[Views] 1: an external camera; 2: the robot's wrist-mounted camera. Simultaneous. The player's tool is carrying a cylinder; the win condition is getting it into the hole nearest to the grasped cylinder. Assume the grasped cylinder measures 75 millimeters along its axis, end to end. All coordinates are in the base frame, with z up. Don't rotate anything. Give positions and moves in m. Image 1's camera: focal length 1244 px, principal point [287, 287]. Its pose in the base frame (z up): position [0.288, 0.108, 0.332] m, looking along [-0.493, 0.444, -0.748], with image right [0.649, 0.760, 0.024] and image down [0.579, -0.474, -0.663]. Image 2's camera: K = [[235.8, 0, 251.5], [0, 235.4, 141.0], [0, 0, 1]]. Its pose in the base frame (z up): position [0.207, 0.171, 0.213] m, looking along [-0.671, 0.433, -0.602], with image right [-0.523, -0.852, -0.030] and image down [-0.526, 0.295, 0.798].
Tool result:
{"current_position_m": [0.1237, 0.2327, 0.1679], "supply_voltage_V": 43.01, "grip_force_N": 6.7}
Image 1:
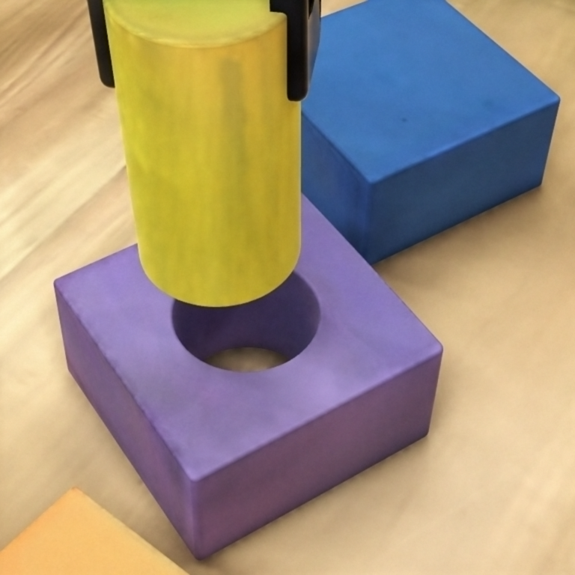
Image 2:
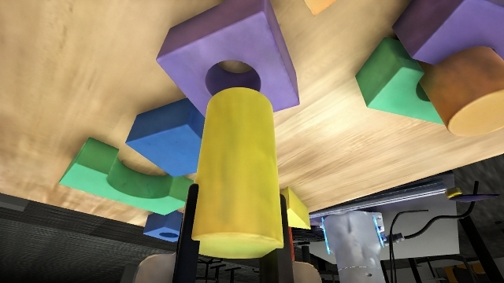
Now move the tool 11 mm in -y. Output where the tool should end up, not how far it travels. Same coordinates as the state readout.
[0.1237, 0.2217, 0.1679]
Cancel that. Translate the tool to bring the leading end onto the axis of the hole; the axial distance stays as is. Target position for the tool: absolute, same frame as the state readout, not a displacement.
[0.1203, 0.2434, 0.1679]
